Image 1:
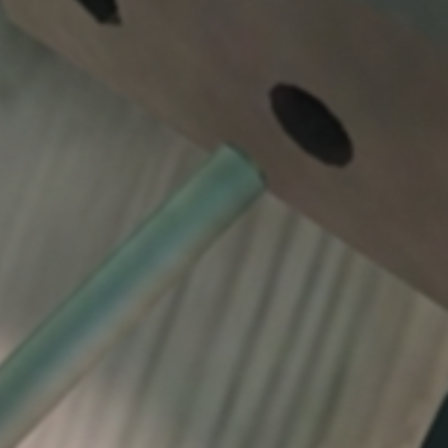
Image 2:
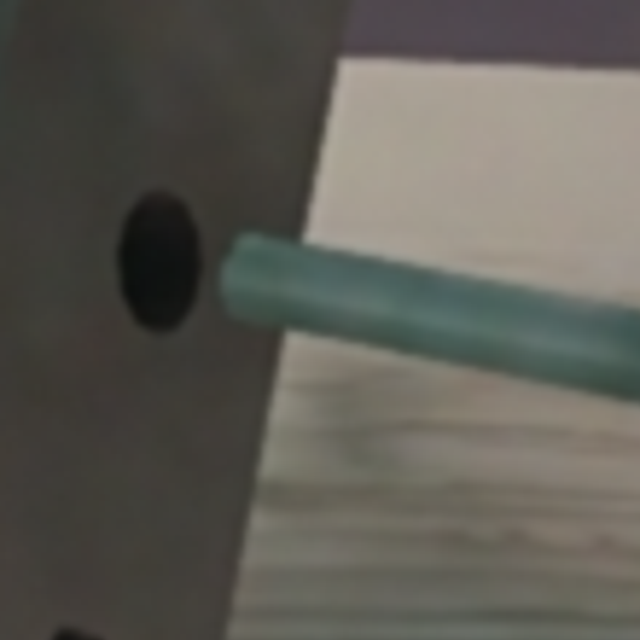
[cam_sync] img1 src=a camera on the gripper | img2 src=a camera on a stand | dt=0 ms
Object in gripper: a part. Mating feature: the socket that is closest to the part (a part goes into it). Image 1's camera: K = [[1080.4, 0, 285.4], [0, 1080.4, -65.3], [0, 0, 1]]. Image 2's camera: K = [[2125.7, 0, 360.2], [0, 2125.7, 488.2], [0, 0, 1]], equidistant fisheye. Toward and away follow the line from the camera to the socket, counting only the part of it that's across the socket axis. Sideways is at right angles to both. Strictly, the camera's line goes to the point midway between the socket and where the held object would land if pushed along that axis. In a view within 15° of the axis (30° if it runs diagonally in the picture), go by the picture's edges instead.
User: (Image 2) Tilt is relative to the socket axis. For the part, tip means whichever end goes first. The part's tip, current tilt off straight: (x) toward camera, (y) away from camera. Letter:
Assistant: x
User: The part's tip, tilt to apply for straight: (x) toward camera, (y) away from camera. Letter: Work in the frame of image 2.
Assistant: y
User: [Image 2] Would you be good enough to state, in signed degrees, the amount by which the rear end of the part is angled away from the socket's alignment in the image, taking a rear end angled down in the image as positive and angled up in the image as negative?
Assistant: +10°
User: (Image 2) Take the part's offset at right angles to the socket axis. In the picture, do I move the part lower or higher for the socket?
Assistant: Move it higher in the picture.
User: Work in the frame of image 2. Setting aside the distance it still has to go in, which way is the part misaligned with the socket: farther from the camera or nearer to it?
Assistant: Nearer
